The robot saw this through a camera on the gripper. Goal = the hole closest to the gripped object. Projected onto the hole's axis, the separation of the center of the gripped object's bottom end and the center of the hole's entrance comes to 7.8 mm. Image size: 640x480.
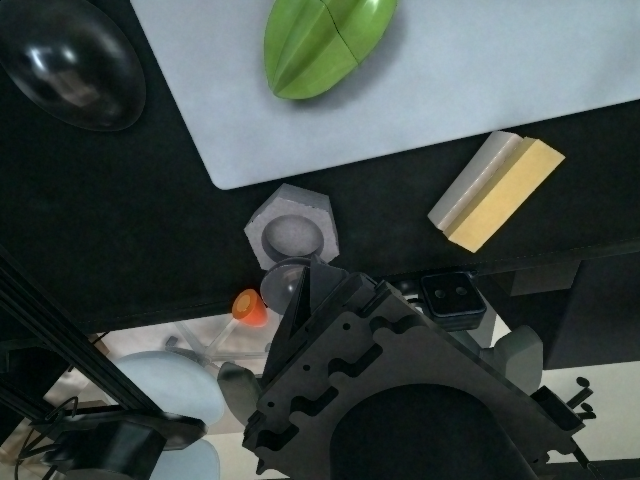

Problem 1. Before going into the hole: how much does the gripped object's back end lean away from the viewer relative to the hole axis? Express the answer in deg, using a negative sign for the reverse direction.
2

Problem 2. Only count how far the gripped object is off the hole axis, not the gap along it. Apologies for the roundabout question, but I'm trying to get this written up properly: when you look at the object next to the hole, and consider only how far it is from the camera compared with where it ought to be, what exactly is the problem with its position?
It's too far from the camera

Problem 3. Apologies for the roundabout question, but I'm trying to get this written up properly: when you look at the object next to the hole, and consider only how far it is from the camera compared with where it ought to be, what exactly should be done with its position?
Move it closer to the camera
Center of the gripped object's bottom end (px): [300, 269]
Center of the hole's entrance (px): [292, 242]
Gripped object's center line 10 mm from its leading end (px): [299, 278]
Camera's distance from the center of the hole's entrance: 18.9 cm
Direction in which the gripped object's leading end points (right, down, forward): [0.03, -0.53, 0.85]
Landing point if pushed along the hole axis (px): [301, 264]
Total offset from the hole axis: 21.2 mm
